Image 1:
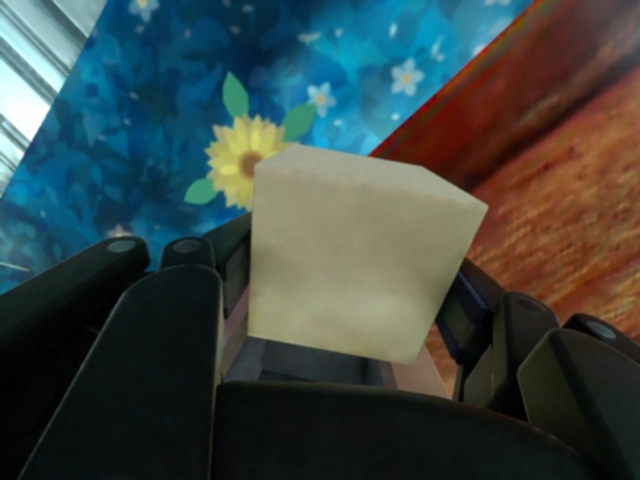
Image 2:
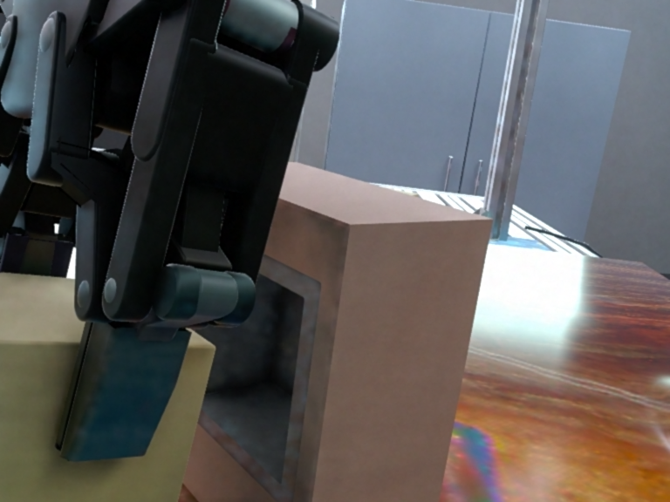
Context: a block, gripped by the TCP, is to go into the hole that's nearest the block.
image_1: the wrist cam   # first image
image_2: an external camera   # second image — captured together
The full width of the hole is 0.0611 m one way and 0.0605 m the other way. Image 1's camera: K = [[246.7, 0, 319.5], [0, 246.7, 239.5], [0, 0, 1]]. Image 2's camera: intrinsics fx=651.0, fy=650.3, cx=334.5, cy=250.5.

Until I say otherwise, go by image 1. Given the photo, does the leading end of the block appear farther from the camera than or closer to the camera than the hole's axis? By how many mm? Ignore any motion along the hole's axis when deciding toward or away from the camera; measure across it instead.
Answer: 11 mm farther
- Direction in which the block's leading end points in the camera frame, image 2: [0.73, 0.12, 0.68]
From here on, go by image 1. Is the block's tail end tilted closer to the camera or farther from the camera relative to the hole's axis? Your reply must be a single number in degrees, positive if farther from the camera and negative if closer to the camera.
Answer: -11
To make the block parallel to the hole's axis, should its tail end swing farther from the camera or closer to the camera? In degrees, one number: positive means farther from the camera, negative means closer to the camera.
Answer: 11
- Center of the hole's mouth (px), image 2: (239, 355)
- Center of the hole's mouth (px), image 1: (317, 370)
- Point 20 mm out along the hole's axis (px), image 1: (325, 333)
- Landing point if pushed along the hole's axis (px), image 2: (235, 385)
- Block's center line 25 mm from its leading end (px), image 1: (343, 251)
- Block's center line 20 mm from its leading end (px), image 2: (78, 407)
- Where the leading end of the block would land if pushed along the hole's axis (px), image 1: (320, 353)
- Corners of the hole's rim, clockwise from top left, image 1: (269, 318), (374, 341), (398, 460), (221, 419)
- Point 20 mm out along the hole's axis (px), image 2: (182, 365)
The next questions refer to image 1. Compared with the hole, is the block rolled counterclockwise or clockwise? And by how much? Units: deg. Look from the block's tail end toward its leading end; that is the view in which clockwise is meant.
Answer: 1 degree counterclockwise
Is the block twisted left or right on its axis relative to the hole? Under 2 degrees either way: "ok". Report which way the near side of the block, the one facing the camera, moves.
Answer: ok
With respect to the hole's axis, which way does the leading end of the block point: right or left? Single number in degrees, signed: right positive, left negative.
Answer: 0
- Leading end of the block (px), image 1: (332, 297)
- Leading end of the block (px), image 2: (144, 404)
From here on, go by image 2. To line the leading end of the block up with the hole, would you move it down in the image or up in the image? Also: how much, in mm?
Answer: 9 mm up
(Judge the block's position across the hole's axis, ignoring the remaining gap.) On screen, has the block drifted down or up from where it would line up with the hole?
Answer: Down
